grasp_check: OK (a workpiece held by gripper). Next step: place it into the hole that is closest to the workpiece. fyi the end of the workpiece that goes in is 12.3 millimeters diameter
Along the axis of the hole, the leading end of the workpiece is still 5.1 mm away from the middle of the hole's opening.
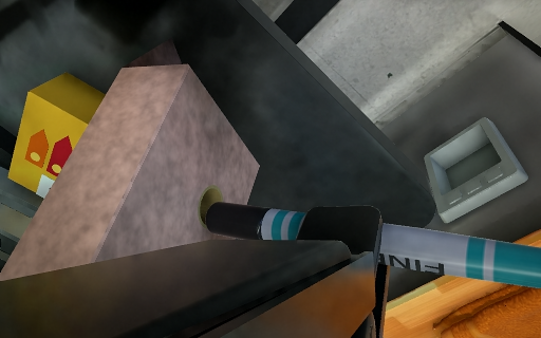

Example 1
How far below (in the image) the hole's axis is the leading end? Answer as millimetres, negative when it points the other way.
3.8
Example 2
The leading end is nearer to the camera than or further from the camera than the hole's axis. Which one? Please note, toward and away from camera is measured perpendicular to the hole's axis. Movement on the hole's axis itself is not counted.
Nearer
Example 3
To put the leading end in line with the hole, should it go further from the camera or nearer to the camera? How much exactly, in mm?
Further, 4.2 mm
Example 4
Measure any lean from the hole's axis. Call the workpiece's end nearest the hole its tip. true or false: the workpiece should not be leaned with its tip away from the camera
true
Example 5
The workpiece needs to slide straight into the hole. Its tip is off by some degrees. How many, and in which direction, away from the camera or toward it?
8.7 degrees, away from the camera.
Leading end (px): (214, 217)
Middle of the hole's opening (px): (211, 206)
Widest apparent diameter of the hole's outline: 38 px
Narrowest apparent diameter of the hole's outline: 21 px
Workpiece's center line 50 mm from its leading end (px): (336, 236)
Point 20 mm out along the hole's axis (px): (255, 212)
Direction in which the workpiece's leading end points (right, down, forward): [-0.83, -0.04, 0.56]
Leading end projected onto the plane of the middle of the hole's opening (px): (203, 215)
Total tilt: 8.7°
